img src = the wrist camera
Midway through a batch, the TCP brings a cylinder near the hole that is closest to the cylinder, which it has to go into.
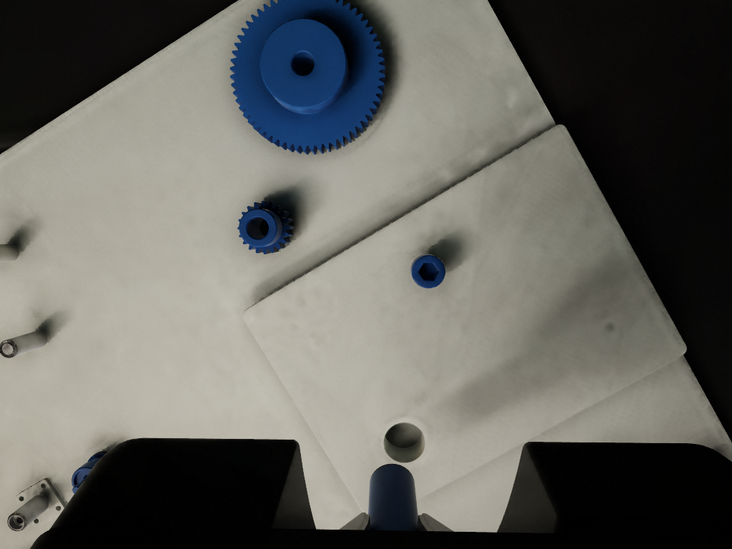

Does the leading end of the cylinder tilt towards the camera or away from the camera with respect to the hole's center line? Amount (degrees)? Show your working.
If it were straight, the cylinder would be seen about 28° from end-on
It's seen about 32° from end-on
Its back end leans 32 - 28 = 4° away from the camera, so its leading end points towards the camera
Final answer: towards, 4°

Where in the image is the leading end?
[392, 483]

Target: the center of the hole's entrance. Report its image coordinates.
[404, 442]

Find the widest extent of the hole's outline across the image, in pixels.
41 px

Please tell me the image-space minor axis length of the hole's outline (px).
39 px

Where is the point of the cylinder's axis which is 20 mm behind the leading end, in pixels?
[393, 520]

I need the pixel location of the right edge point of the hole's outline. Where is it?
[425, 441]

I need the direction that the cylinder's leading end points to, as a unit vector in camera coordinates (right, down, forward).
[0.04, -0.16, 0.99]

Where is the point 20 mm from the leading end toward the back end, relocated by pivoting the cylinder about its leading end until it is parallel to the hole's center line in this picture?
[393, 515]

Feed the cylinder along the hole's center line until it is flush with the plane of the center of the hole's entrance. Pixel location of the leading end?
[390, 443]
